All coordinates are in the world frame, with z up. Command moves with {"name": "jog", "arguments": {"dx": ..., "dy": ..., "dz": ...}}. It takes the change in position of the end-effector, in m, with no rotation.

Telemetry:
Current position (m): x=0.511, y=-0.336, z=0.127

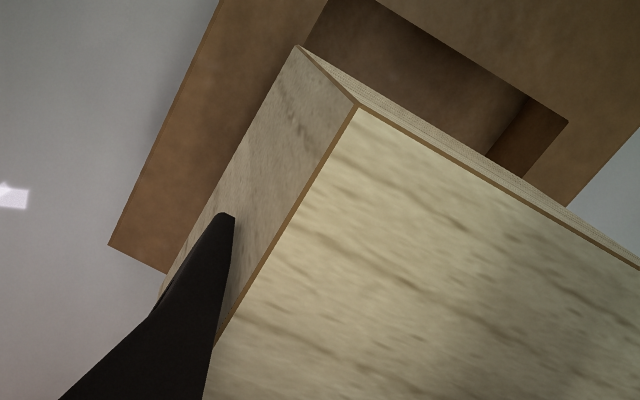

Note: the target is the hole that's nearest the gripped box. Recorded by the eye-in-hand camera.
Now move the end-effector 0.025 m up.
{"name": "jog", "arguments": {"dx": 0.000, "dy": 0.000, "dz": 0.025}}
